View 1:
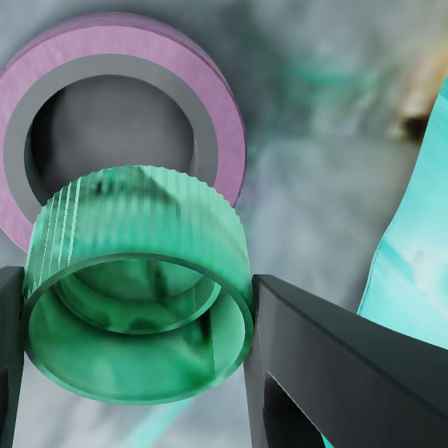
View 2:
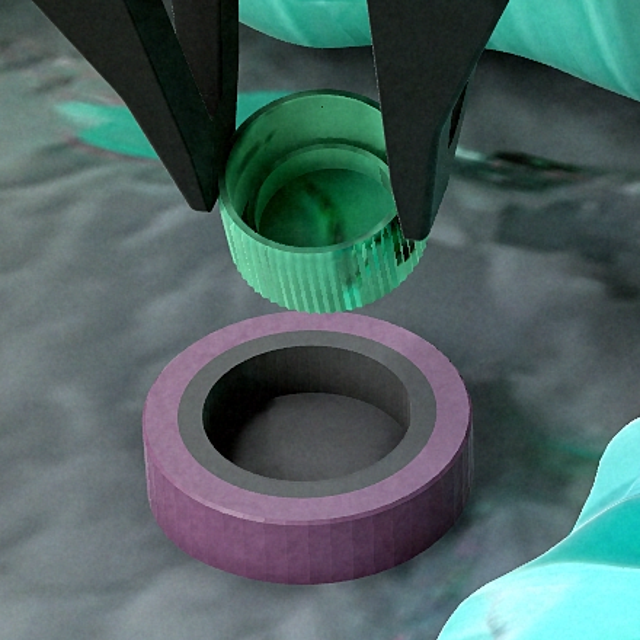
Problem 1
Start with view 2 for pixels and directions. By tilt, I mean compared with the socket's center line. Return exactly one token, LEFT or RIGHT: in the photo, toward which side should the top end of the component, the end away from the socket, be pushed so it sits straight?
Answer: RIGHT
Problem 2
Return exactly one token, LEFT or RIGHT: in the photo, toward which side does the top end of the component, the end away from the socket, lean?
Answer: LEFT
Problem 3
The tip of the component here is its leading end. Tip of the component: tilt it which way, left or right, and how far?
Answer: 6° to the left
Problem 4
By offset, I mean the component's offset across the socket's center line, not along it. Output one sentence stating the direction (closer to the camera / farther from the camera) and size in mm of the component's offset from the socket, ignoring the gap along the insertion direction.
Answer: The component is 1.2 mm closer to the camera.
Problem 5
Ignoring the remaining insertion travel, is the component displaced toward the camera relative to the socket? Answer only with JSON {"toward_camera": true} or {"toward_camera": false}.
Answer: {"toward_camera": true}
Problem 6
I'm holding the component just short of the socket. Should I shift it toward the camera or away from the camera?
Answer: I should shift it away from the camera.
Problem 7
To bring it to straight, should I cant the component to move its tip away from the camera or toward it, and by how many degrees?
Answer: Tip toward the camera, 18°
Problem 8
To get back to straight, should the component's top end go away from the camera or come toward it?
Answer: Away
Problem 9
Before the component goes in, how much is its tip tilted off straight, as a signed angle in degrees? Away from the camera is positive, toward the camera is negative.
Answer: +18°
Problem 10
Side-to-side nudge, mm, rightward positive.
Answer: -4.9 mm
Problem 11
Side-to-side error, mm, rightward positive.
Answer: 4.9 mm
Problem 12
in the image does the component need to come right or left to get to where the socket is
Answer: left
